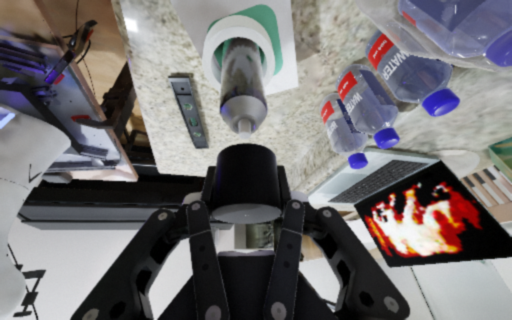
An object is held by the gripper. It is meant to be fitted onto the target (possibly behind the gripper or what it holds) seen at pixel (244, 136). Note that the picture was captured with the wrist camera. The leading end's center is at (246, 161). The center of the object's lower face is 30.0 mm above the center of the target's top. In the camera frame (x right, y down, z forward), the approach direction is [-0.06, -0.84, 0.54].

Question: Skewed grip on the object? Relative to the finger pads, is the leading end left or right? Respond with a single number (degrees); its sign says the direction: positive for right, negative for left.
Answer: 0
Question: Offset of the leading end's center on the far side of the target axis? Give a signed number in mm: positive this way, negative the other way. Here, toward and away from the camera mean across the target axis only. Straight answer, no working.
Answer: -1.7
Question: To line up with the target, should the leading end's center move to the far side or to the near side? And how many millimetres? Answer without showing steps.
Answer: Far side, 1.7 mm
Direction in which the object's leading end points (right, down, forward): [-0.03, -0.84, 0.54]
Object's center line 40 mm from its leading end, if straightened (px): (248, 205)
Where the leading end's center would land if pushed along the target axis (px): (245, 134)
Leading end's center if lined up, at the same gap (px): (245, 162)
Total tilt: 2 degrees
